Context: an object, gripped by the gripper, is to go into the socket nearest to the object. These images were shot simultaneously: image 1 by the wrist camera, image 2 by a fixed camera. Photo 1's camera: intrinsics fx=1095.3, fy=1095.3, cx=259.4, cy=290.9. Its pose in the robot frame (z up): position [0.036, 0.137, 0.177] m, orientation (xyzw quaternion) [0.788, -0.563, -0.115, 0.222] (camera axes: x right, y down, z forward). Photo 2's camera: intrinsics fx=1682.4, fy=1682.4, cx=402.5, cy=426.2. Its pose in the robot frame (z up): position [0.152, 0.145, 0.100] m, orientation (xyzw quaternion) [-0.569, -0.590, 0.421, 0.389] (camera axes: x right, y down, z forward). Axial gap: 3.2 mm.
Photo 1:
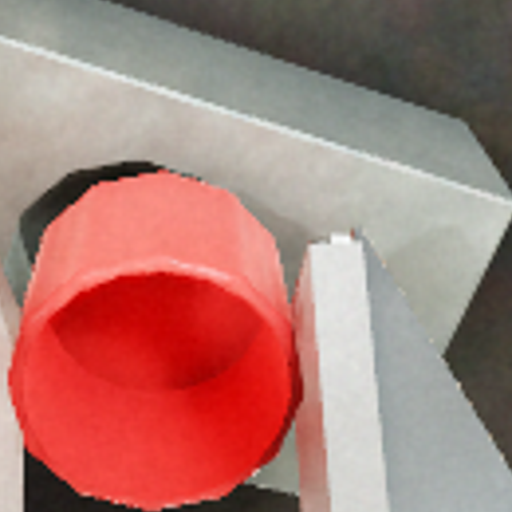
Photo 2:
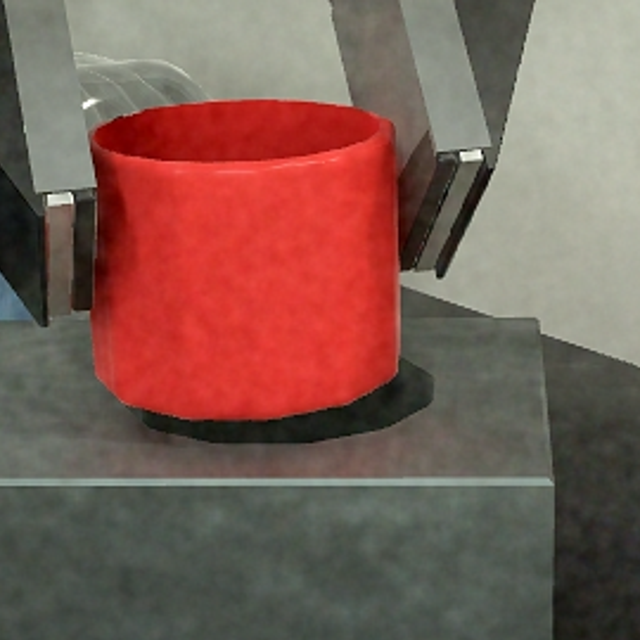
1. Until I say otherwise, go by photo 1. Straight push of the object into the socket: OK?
No. Swing the object's rear end 2.9° to the far side, pivoting on its leading end. Shift the object 3.7 mm left and 0.5 mm to the far side. Then guide it straight in.
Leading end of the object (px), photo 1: (158, 287)
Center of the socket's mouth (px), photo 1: (133, 279)
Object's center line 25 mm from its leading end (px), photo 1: (158, 375)
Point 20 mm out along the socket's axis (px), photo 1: (128, 351)
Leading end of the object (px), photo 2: (250, 368)
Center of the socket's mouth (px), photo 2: (282, 390)
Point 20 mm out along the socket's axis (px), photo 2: (274, 226)
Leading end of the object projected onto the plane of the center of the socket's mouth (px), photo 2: (252, 394)
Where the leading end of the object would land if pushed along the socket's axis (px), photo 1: (158, 277)
